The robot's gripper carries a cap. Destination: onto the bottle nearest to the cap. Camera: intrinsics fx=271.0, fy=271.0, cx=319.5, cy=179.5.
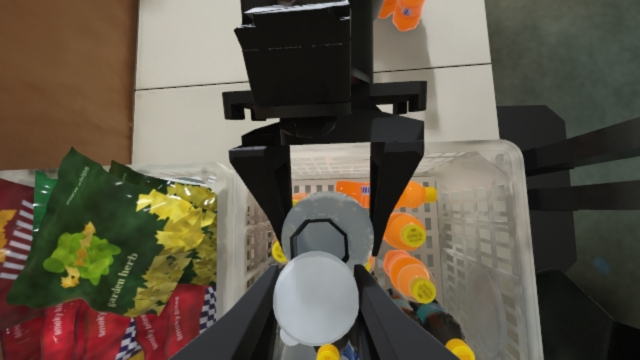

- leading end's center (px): [316, 290]
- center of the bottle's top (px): [318, 248]
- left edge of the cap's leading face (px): [276, 290]
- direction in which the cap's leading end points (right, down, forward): [-0.01, 0.09, 1.00]
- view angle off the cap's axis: 17 deg
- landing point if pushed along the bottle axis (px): [317, 287]
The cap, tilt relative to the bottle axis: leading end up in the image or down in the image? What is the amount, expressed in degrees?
1 deg up
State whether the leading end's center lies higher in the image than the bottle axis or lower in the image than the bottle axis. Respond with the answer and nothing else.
lower
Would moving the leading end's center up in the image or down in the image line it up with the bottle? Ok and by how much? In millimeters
15 mm up
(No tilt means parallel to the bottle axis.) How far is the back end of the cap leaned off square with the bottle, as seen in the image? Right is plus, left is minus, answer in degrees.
5°
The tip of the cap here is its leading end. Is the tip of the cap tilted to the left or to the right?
The tip is tilted to the left.
